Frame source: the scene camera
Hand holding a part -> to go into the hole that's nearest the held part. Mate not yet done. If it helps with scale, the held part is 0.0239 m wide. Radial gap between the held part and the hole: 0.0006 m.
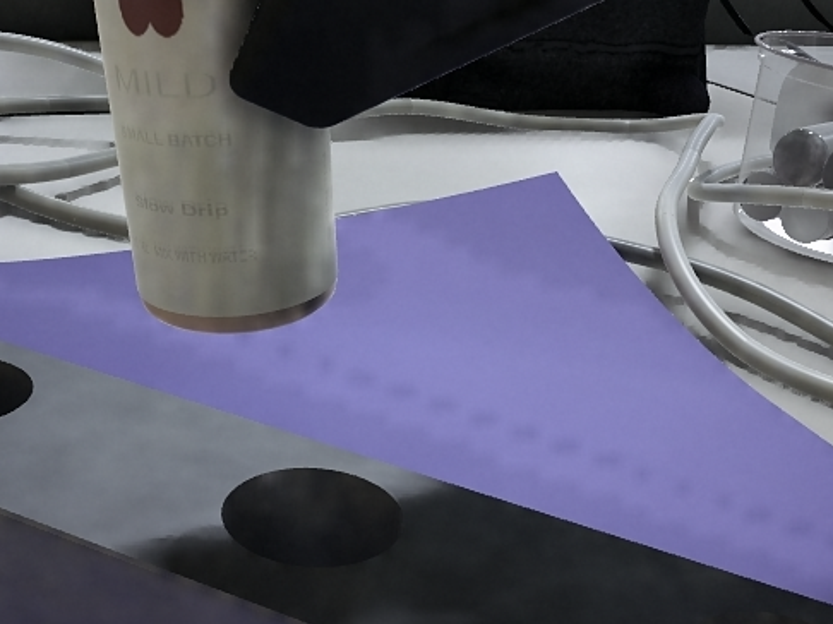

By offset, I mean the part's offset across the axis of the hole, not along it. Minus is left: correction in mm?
11 mm
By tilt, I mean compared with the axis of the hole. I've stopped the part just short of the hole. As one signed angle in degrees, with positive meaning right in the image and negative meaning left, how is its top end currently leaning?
-7°
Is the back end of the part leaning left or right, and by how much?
Left, 7°
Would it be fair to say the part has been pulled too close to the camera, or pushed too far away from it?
pulled
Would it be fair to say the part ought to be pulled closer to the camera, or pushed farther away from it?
pushed
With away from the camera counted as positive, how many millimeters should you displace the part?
3 mm
